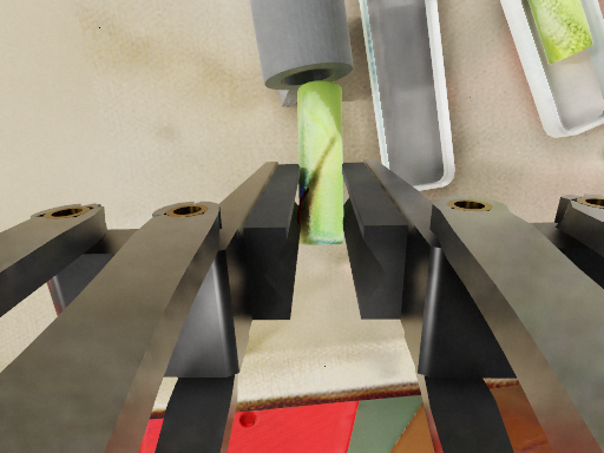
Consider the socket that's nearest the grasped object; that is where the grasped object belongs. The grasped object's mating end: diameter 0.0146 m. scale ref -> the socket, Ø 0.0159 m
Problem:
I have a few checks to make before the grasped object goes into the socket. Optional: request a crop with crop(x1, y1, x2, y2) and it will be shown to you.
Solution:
crop(230, 50, 480, 300)
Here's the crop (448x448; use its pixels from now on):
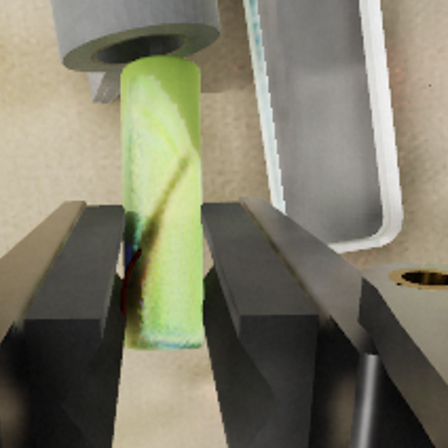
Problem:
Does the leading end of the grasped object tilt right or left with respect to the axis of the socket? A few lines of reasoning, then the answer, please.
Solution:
Leading end at (160, 70)
50 mm back along its center line: (164, 338)
If it were straight, that would be at (199, 330)
The difference has a component of 35.2 px left
At about 5.22 px/mm, that's 35.2 / 5.22 = 6.7 mm
Its back end leans asin(6.7 / 50) = 8° that way, so its leading end points right
So: right
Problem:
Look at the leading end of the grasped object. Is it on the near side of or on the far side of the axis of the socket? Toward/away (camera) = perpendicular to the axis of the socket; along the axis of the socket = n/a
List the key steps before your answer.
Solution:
Leading end at (160, 70), socket at (140, 50)
Gap along the axis ≈ 3.0 mm
Pushed straight in, it lands at (157, 53)
Its miss has a component of 6.5 px to the far side
Scale that way ≈ 1.36 px/mm
Offset = 6.5 / 1.36 = 4.8 mm
So: far side
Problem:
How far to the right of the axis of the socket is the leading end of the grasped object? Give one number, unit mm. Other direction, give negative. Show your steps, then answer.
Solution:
Leading end at (160, 70), socket at (140, 50)
Gap along the axis ≈ 3.0 mm
Pushed straight in, it lands at (157, 53)
Its miss has a component of 16.8 px right
Scale that way ≈ 5.51 px/mm
Offset = 16.8 / 5.51 = 3.0 mm
So: 3.0
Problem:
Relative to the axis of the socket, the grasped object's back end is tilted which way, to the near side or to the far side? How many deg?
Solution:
11° to the near side
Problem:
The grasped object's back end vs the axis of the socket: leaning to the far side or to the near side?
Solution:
near side
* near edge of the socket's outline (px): (138, 38)
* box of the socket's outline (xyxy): [96, 35, 184, 63]
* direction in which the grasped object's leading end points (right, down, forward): [-0.01, -1.00, 0.02]
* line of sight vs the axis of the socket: 76°
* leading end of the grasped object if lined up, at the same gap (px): (143, 67)
